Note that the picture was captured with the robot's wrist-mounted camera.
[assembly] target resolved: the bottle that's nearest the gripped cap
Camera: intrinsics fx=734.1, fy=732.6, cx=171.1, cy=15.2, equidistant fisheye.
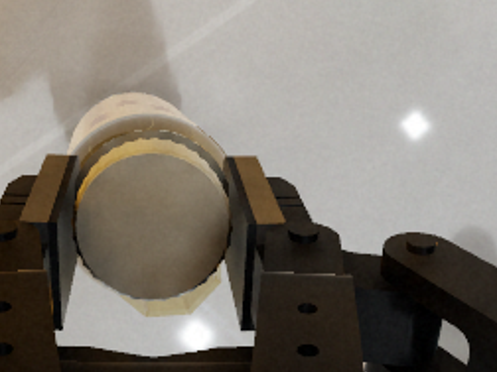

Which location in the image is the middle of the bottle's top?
(165, 265)
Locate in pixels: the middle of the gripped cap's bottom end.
(151, 208)
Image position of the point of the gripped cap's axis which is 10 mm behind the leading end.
(151, 220)
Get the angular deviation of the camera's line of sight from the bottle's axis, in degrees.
18
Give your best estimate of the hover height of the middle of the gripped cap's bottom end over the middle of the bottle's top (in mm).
9
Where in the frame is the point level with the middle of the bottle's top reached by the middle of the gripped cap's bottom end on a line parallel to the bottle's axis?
(148, 199)
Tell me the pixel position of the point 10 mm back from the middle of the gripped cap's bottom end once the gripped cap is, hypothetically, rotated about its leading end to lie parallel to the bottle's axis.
(155, 219)
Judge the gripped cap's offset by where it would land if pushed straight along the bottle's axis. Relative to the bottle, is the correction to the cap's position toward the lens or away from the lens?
Away from the lens
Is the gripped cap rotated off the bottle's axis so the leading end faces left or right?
right
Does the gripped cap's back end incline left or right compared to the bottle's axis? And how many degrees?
3° left
